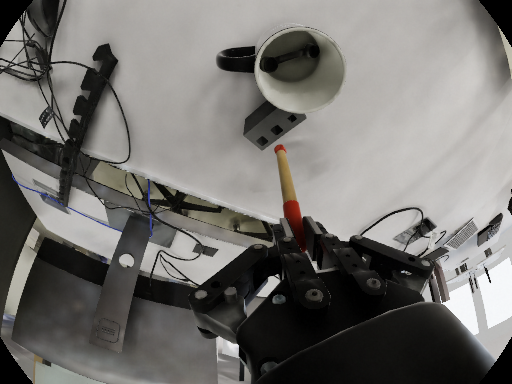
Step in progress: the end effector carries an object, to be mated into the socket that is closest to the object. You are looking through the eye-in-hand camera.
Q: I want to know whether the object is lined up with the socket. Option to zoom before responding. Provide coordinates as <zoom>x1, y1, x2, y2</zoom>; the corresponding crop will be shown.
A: <zoom>220, 90, 320, 190</zoom>
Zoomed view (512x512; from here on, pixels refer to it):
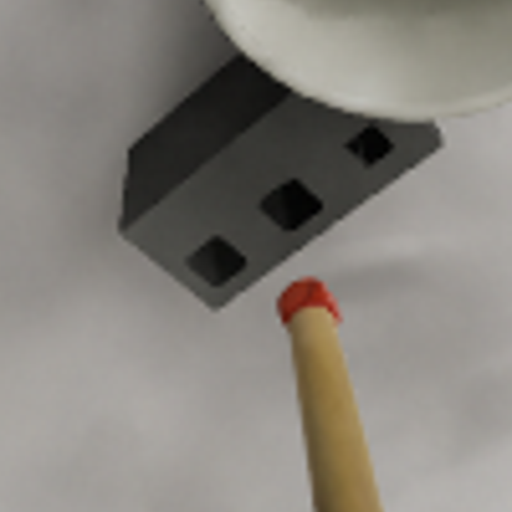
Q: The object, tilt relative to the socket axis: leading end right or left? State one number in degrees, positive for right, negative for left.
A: -3
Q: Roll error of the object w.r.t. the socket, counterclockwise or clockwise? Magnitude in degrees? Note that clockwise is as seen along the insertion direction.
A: Unclear from this view: probably between 22° clockwise and 9° counterclockwise. I'd look again from closer, or from another side.
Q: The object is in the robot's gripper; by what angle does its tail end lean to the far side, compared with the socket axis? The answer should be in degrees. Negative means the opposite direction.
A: 1
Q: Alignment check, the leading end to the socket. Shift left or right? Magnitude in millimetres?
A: Left, 1 mm
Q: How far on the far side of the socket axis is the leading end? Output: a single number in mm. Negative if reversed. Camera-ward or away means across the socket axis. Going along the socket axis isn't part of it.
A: 8
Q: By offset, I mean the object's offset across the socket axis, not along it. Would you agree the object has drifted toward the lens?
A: No
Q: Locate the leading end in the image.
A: (305, 293)
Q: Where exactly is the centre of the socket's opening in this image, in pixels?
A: (290, 205)
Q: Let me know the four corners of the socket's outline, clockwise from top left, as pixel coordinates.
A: (254, 204), (293, 175), (326, 206), (288, 235)
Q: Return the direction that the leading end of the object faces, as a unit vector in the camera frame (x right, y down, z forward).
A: [-0.04, -0.76, 0.64]
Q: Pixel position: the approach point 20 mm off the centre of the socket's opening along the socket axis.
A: (296, 249)
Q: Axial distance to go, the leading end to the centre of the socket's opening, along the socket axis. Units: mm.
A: 28 mm
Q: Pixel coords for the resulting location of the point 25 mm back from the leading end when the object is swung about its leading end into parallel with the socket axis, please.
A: (313, 361)
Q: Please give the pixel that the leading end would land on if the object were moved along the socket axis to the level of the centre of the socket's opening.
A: (297, 229)
